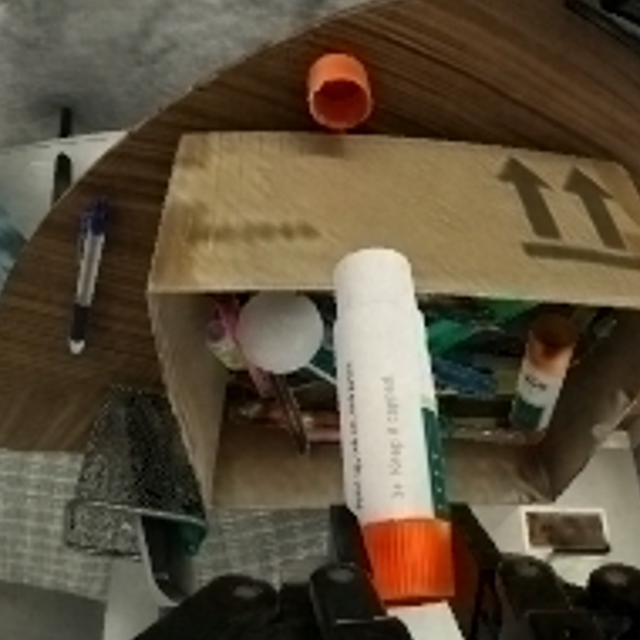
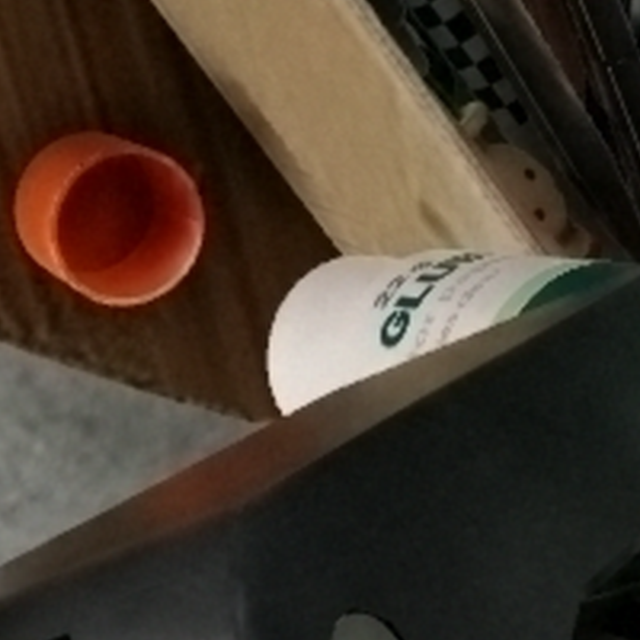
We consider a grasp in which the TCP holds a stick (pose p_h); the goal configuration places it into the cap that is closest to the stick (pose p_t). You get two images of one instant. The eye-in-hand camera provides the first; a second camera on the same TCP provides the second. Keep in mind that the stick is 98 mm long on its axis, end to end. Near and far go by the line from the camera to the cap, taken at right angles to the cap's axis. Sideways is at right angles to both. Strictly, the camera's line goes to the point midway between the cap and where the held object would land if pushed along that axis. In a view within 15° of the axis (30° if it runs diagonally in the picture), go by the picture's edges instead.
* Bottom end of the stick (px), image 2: [356, 354]
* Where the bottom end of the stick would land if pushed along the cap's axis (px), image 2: [104, 222]
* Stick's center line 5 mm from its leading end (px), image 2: [377, 358]
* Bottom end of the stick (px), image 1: [372, 271]
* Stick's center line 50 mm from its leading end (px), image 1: [389, 423]
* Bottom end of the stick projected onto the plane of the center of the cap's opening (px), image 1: [348, 99]
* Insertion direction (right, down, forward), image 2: [-0.43, -0.12, 0.90]
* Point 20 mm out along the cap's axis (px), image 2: [166, 246]
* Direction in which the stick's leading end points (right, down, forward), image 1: [-0.04, -0.92, 0.38]
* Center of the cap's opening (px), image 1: [340, 104]
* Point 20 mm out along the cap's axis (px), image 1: [343, 129]
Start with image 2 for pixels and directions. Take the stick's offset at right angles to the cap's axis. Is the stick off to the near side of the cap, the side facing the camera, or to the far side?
near
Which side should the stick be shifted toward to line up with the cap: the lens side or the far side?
the far side
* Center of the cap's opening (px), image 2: [128, 226]
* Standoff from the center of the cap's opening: 103.8 mm
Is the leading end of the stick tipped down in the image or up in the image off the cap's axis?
Down
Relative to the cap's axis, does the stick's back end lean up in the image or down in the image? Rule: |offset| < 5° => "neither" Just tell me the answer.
Up
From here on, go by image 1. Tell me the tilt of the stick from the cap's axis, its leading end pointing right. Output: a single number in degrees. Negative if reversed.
0
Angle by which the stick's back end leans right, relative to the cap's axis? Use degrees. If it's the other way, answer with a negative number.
0
